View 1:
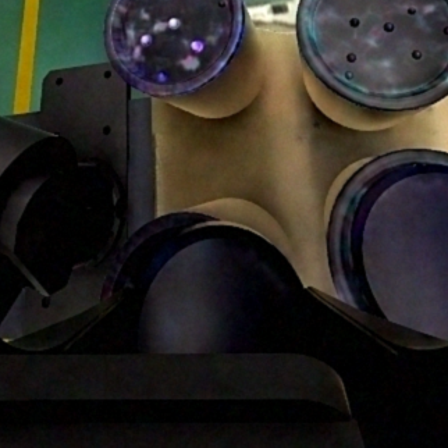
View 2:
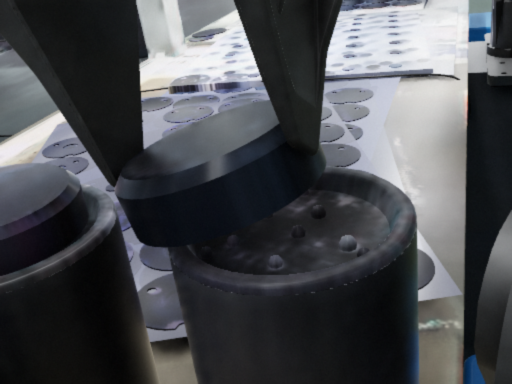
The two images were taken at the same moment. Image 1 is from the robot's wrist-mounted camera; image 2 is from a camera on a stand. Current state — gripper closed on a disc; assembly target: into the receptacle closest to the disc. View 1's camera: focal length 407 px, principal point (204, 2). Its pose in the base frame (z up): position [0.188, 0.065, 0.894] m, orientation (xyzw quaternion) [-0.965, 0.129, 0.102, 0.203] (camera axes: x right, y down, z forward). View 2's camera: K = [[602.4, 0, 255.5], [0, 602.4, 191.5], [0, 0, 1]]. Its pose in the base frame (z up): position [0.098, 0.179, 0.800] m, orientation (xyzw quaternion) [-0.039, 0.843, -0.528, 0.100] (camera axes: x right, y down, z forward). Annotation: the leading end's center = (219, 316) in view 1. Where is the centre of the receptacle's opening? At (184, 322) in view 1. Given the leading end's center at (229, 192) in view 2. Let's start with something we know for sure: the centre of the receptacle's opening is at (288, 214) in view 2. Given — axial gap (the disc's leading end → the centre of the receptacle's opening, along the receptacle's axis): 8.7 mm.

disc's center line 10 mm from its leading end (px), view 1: (220, 326)
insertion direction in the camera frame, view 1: [0.25, 0.37, 0.90]
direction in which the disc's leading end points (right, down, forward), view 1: [0.00, 0.40, 0.92]
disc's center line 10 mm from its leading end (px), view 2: (216, 161)
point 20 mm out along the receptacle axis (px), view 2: (281, 150)
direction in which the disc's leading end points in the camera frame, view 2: [0.36, 0.87, 0.33]
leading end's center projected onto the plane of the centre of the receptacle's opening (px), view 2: (234, 218)
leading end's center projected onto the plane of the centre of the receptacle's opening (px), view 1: (225, 308)
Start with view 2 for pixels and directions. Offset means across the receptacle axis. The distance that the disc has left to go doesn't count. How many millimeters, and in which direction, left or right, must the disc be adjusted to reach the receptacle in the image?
16 mm, right
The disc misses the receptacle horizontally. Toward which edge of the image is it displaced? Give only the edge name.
left
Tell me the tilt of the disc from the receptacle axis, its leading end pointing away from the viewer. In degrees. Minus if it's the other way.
-5
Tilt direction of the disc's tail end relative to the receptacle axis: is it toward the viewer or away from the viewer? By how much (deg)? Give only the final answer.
5° away
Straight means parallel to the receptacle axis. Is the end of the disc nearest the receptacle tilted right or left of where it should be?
right
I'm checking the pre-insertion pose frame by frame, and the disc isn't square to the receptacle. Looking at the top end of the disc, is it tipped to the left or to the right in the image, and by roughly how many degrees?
To the left, about 13°
